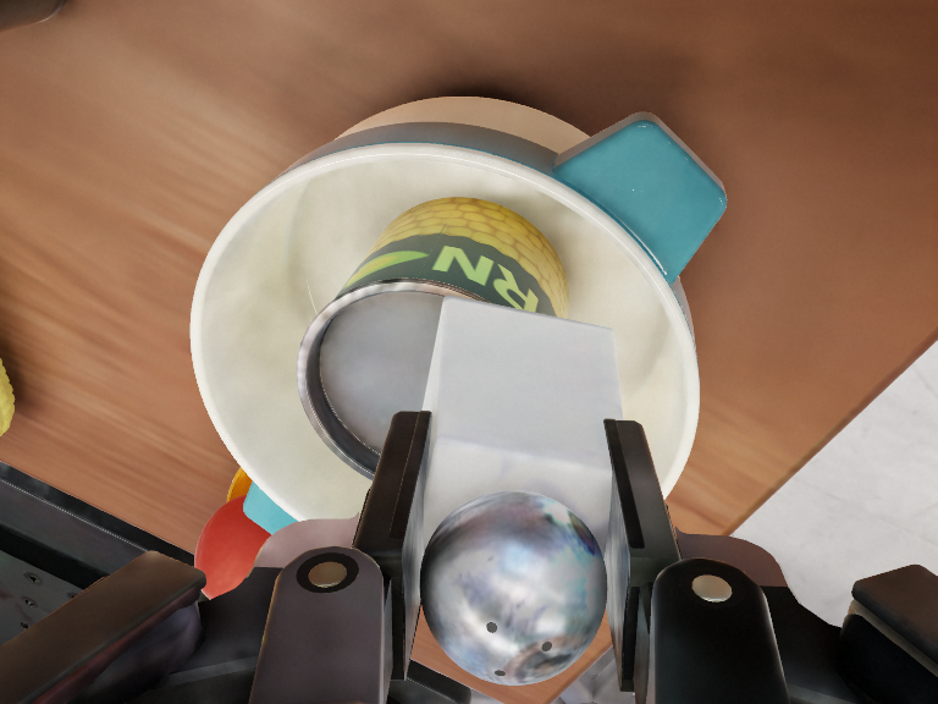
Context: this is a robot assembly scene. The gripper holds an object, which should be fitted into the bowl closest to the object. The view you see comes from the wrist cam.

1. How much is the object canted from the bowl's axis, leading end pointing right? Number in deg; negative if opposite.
-5
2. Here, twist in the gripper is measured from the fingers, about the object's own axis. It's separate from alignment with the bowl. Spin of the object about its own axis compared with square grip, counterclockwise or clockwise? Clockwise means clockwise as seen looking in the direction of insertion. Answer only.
clockwise
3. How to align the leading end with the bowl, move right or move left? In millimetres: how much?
left, 16.2 mm
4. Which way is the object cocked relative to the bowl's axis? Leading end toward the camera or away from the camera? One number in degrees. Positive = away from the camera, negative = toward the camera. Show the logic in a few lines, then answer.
If it were straight, the object would be seen about 35° from end-on
It's seen about 24° from end-on
Its back end leans 35 - 24 = 11° toward the camera, so its leading end points away from the camera
Answer: 11
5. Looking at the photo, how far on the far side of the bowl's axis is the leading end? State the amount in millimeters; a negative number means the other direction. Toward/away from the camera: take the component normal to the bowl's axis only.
-19.7
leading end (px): [513, 379]
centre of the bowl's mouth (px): [431, 402]
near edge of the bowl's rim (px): [499, 174]
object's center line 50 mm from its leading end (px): [513, 510]
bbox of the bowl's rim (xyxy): [198, 160, 685, 575]
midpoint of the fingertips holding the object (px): [515, 468]
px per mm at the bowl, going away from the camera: 3.3
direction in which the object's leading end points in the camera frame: [0.05, -0.38, 0.92]
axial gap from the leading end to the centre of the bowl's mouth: 8.5 mm
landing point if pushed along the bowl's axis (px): [518, 359]
